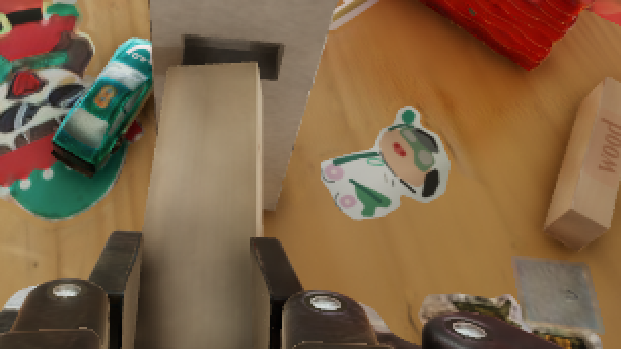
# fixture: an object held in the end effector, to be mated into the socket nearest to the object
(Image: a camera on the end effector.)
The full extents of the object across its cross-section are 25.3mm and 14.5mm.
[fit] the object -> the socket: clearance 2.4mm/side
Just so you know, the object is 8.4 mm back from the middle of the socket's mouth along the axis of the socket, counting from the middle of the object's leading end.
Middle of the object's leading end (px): (215, 80)
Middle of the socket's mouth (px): (230, 58)
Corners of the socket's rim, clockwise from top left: (179, 33), (285, 43), (277, 81), (179, 71)
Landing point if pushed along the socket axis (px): (218, 56)
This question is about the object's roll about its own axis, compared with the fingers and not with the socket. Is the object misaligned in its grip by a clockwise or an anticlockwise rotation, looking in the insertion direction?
Anticlockwise
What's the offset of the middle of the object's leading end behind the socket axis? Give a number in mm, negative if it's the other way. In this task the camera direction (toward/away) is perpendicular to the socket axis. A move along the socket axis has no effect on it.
0
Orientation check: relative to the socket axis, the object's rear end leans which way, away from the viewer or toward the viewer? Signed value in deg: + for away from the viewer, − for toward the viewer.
-9
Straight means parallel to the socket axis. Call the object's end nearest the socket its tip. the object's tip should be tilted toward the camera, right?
yes
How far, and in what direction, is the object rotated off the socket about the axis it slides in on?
11 degrees counterclockwise
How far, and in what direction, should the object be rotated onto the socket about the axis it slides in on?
11 degrees clockwise
